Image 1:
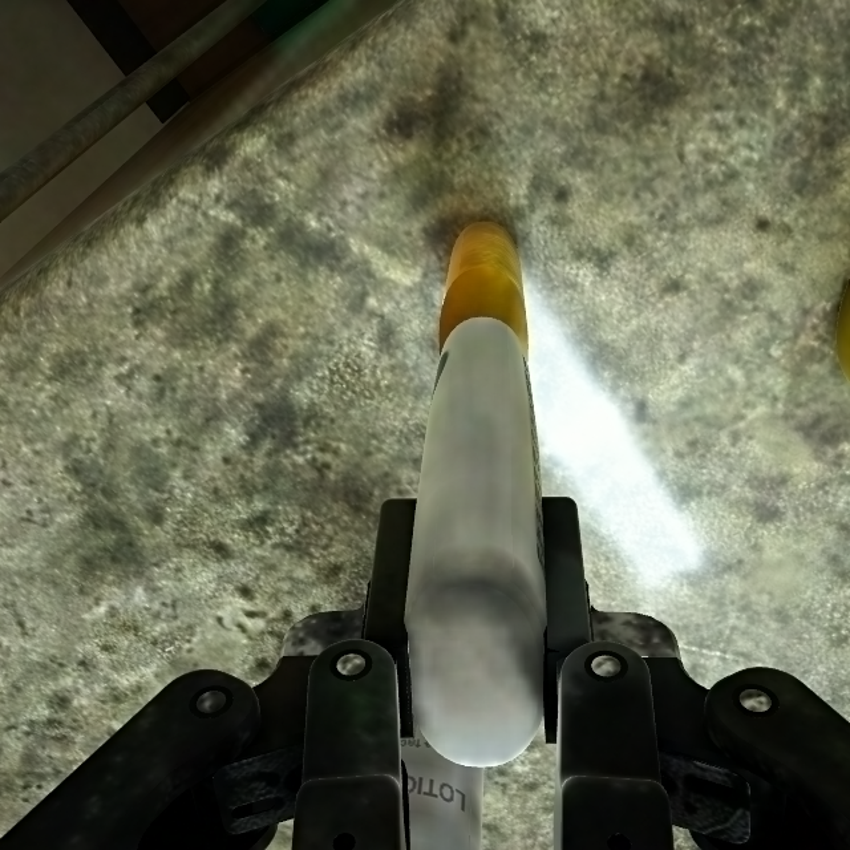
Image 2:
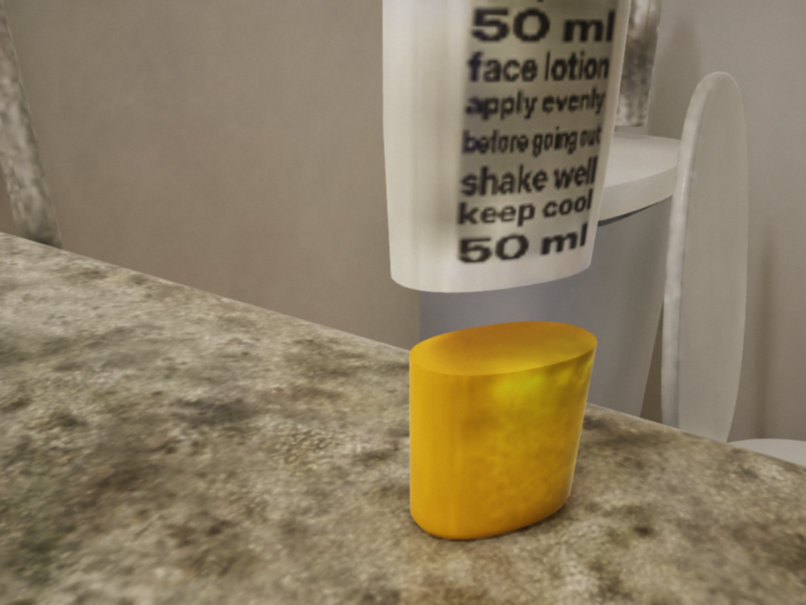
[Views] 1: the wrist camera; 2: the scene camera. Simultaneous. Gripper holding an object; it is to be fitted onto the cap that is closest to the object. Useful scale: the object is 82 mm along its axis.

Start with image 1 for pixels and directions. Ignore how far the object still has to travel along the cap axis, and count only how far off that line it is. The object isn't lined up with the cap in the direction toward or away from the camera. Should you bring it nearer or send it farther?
Nearer
